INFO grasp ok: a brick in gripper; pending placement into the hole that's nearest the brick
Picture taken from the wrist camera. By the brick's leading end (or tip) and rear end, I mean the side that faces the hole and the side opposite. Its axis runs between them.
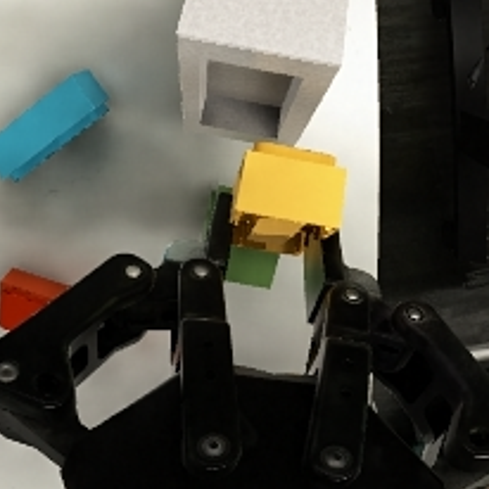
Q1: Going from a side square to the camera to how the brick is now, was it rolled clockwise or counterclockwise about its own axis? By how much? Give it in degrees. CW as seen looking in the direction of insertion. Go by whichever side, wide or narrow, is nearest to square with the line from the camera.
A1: 7.1 degrees clockwise

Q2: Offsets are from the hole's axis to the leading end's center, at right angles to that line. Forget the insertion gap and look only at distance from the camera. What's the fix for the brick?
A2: Move it toward the camera.

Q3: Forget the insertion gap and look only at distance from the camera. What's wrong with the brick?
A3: Too far from the camera.

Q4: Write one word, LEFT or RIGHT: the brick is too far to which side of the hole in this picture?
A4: RIGHT

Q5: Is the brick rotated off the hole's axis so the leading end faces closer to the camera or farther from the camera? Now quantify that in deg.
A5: 3.2 degrees farther

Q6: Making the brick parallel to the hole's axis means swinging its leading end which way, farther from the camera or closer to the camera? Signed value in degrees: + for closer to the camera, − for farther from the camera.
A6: 3.2

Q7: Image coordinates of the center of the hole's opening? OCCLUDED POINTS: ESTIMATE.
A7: (243, 104)

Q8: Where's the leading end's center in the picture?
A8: (282, 173)

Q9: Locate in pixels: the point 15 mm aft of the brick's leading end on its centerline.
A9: (275, 213)

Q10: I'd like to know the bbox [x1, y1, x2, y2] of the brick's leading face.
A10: [238, 139, 338, 199]

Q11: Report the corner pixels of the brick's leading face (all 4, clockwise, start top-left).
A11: (255, 139), (338, 155), (301, 199), (238, 187)

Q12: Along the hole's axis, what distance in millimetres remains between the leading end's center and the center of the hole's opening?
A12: 20 mm

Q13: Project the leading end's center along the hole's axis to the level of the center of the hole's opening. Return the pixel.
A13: (289, 121)

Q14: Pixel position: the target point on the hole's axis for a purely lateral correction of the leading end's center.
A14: (233, 158)

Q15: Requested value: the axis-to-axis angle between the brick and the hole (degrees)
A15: 3.2
